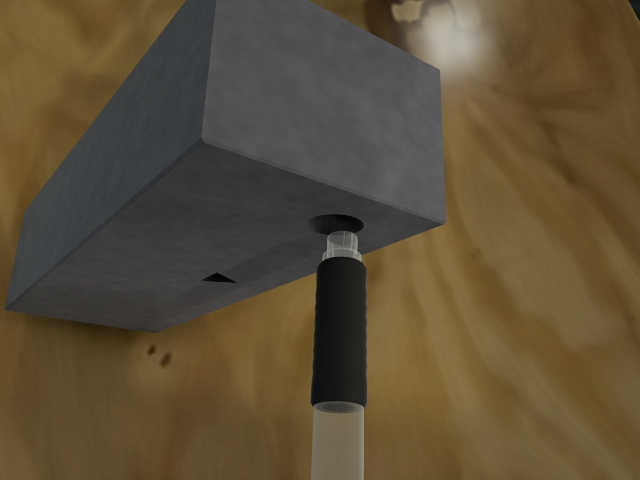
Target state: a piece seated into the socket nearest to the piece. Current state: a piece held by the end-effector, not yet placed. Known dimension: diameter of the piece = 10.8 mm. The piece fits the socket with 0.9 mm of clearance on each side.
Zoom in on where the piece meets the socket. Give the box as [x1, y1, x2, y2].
[230, 160, 470, 400]
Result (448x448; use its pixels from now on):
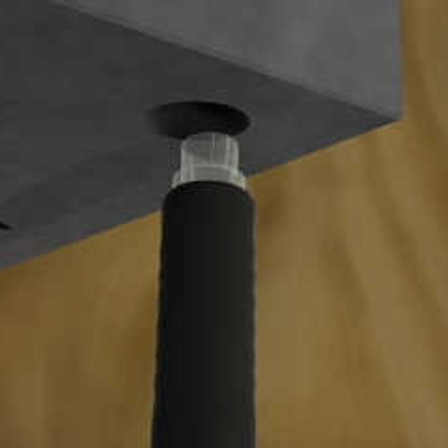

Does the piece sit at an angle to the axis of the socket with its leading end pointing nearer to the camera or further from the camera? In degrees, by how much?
Further, 8°

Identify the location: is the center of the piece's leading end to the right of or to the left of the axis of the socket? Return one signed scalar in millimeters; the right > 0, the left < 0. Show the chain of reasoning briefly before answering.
Leading end at (209, 145), socket at (196, 121)
Gap along the axis ≈ 2.9 mm
Pushed straight in, it lands at (210, 123)
Its miss has a component of 14.2 px to the right
Scale that way ≈ 8.44 px/mm
Offset = 14.2 / 8.44 = 1.7 mm
Final answer: 1.7

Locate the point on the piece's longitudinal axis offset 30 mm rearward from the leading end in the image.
(204, 395)

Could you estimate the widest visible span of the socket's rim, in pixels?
108 px

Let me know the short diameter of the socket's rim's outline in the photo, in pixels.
39 px

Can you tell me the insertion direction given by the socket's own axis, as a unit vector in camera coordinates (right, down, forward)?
[0.03, -0.94, 0.34]

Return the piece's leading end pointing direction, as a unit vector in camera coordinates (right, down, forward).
[0.04, -0.88, 0.47]
